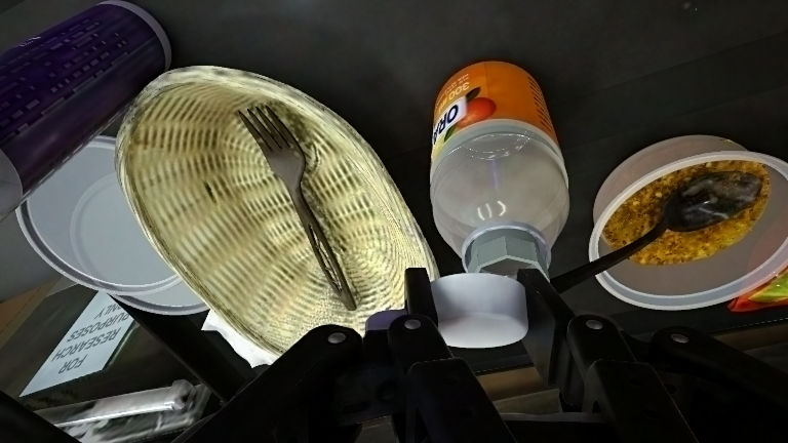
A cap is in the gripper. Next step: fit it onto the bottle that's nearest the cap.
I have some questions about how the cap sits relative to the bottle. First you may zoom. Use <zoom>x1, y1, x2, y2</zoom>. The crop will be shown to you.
<zoom>360, 140, 620, 400</zoom>
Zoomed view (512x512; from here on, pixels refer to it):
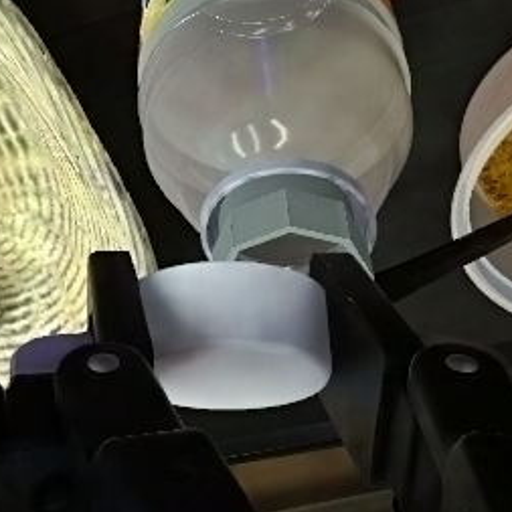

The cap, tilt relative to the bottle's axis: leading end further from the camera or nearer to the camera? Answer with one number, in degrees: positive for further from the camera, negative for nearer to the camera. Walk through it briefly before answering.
If it were straight, the cap would be seen about 47° from end-on
It's seen about 68° from end-on
Its rear end leans 68 - 47 = 21° further from the camera, so its leading end points nearer to the camera
Answer: -21

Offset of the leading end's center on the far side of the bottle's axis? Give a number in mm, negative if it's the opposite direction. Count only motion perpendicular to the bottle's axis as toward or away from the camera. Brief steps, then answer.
Leading end at (223, 301), bottle at (293, 284)
Gap along the axis ≈ 12.9 mm
Pushed straight on, it lands at (220, 248)
Its miss has a component of 42.0 px nearer to the camera
Scale that way ≈ 3.94 px/mm
Offset = 42.0 / 3.94 = 10.7 mm
Answer: -10.7
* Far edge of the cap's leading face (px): (231, 336)
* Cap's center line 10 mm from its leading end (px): (225, 358)
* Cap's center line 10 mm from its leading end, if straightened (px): (226, 347)
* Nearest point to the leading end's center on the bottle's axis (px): (301, 338)
